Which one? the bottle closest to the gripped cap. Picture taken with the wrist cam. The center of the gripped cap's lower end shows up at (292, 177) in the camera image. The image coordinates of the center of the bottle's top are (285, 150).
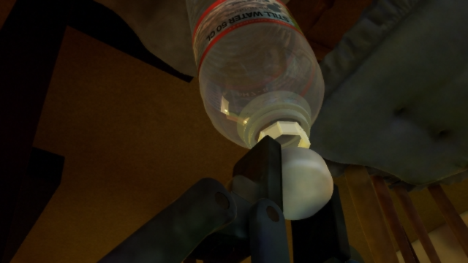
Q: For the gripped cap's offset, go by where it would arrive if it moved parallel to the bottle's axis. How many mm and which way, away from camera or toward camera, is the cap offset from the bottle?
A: 4 mm toward the camera.

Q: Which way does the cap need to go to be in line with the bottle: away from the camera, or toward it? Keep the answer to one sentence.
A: It needs to go away from the camera.

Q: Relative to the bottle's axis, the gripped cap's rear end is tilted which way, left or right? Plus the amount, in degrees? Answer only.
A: 0 degrees

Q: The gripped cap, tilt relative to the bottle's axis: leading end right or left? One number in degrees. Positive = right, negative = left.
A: 0

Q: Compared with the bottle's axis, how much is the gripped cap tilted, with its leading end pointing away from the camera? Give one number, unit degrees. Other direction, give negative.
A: +15

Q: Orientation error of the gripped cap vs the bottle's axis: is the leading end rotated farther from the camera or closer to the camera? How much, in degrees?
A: Farther, 15 degrees

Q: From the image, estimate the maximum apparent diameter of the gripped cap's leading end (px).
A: 71 px

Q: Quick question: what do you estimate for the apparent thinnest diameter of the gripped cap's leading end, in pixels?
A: 58 px

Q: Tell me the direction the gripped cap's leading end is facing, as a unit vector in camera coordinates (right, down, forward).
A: [-0.07, -0.45, 0.89]

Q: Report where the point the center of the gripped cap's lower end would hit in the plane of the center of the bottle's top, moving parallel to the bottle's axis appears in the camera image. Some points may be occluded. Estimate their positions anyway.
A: (281, 145)
